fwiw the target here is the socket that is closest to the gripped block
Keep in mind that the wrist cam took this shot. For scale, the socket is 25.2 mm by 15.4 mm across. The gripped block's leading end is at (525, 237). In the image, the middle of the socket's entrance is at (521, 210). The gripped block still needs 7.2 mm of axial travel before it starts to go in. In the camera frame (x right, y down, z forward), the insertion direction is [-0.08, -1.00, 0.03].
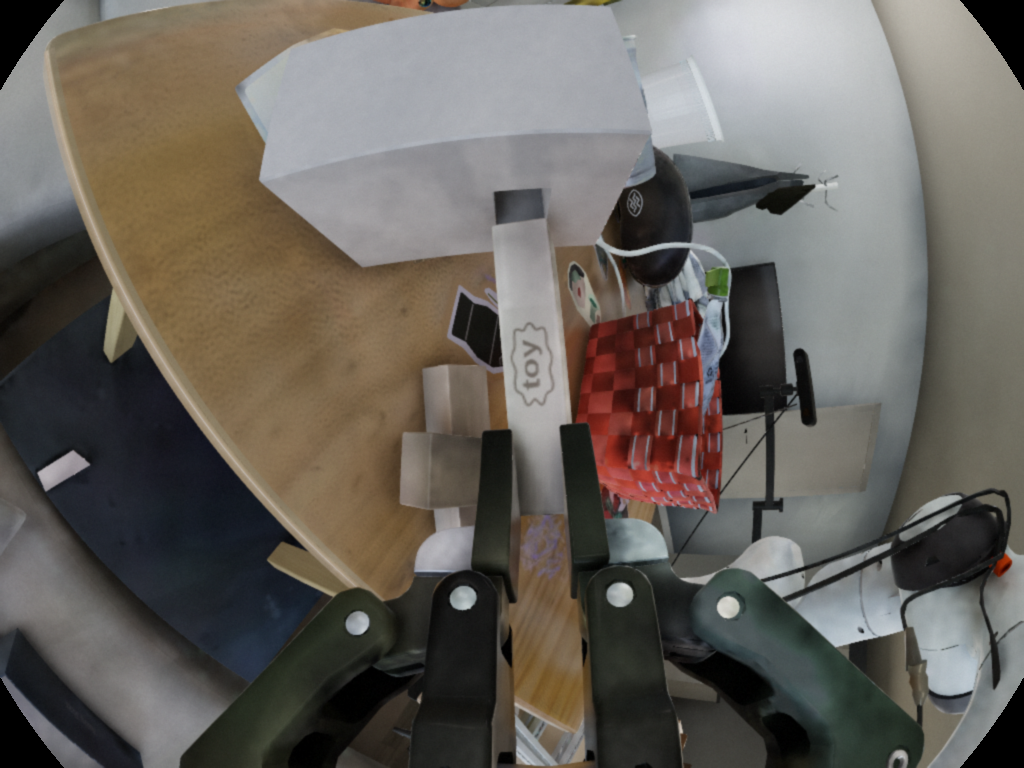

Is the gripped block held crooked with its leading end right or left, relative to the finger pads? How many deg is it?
1.0° left
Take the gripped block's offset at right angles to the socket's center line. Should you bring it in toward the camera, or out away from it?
In toward the camera
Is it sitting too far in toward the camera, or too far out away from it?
Too far out away from it
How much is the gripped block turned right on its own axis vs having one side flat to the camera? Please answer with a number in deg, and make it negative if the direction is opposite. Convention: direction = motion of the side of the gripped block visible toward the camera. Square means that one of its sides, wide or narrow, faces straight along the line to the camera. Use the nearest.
-6.4
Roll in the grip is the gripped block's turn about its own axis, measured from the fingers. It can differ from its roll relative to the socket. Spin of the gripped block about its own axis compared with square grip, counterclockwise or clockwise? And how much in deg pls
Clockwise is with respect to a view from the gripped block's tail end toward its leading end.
6.3° counterclockwise
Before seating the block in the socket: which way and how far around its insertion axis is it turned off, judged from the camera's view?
counterclockwise 9.6°
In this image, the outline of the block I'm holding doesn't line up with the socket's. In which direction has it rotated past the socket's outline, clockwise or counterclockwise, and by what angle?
Counterclockwise, 9.6°.
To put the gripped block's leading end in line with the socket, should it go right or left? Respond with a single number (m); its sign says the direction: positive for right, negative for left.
-0.0004
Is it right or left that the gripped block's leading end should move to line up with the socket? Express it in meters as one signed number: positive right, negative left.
-0.0004
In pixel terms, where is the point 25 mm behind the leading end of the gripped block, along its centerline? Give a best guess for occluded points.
(534, 321)
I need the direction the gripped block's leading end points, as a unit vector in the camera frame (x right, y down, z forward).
[-0.09, -1.00, 0.03]
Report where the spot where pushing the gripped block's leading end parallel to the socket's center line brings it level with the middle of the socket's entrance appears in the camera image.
(523, 214)
